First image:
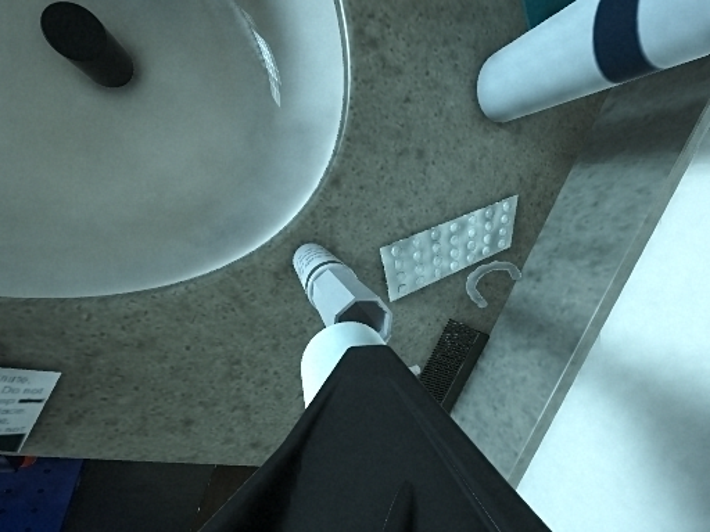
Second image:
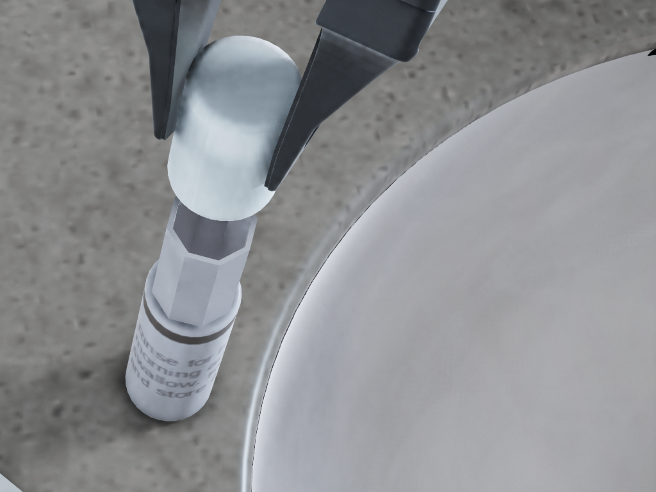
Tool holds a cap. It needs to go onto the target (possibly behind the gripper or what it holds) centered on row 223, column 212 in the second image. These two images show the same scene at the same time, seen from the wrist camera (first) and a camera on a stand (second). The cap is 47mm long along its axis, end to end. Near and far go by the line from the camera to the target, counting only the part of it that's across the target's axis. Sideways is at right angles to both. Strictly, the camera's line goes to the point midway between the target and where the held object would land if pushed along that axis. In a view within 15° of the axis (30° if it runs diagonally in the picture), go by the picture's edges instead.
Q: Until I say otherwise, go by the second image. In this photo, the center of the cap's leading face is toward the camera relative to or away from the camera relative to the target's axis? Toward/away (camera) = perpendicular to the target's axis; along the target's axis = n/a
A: away
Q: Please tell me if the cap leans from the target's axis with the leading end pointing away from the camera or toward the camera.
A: toward
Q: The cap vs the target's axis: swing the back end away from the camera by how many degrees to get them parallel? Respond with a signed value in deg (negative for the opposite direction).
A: -4
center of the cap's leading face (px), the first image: (343, 357)
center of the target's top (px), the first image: (363, 326)
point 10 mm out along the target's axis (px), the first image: (374, 339)
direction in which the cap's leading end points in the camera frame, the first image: [-0.27, -0.28, 0.92]
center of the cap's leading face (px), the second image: (221, 176)
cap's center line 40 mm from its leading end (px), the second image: (242, 95)
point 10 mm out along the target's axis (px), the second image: (216, 207)
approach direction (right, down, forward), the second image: [-0.17, 0.41, 0.90]
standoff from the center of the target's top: 4.4 mm
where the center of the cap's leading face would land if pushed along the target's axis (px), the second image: (219, 183)
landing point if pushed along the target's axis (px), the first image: (340, 350)
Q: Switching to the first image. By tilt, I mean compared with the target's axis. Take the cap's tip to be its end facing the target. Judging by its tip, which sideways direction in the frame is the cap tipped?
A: Right
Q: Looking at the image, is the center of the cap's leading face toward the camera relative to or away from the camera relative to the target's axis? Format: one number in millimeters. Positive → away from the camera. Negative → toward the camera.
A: 2.9
